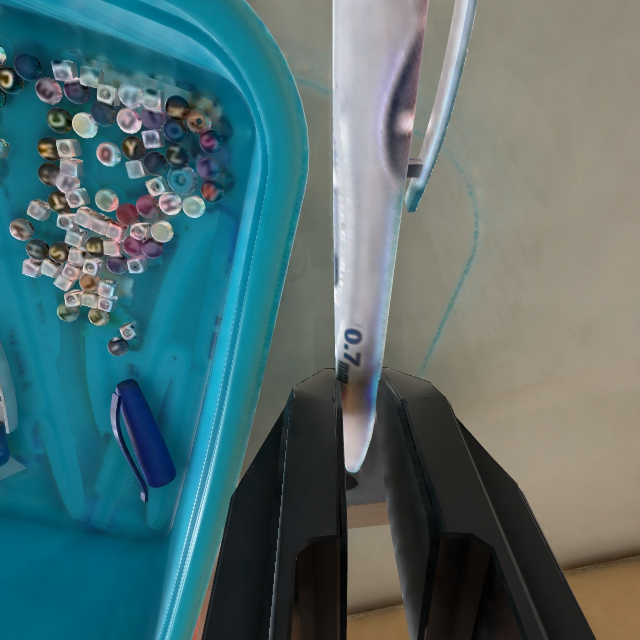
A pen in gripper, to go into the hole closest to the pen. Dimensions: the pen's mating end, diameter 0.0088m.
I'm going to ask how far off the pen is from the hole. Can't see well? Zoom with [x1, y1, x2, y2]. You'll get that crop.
[280, 380, 410, 510]
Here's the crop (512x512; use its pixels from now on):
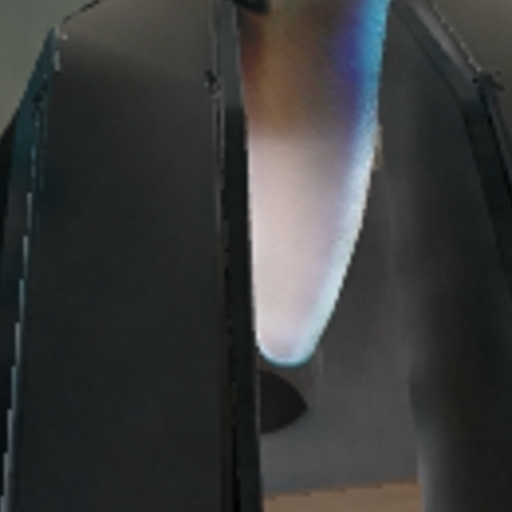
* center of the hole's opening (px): [251, 361]
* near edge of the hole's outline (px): [248, 435]
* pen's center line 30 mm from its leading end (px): [304, 71]
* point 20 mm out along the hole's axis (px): [253, 266]
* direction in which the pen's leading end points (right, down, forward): [0.01, 0.74, 0.68]
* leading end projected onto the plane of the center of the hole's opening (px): [285, 362]
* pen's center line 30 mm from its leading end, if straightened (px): [297, 183]

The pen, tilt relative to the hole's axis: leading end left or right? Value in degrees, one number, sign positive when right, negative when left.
0

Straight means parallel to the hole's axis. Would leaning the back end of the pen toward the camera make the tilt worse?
No

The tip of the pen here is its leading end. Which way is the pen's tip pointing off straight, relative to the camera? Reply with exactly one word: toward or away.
toward
